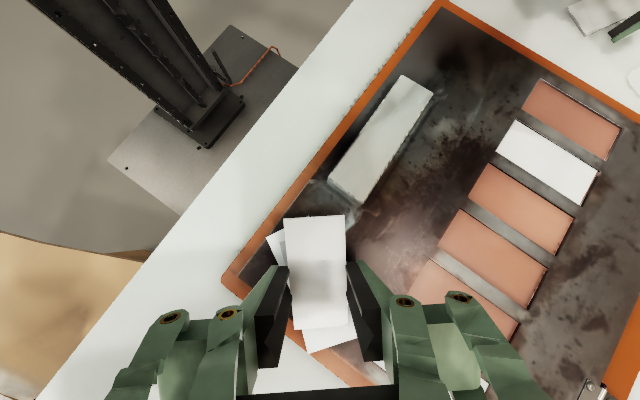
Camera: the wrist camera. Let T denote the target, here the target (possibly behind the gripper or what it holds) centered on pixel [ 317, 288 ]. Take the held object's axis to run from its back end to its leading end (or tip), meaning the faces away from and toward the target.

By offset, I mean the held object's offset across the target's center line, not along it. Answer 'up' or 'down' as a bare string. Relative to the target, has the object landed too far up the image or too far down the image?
up
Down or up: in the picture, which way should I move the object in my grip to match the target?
down
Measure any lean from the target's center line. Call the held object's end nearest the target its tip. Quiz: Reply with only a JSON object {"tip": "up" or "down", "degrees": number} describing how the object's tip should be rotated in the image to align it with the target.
{"tip": "down", "degrees": 21.6}
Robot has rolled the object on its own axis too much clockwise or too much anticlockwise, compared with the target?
clockwise
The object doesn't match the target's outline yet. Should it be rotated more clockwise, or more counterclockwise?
It should be rotated more counterclockwise.
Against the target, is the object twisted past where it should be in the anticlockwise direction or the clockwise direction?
clockwise
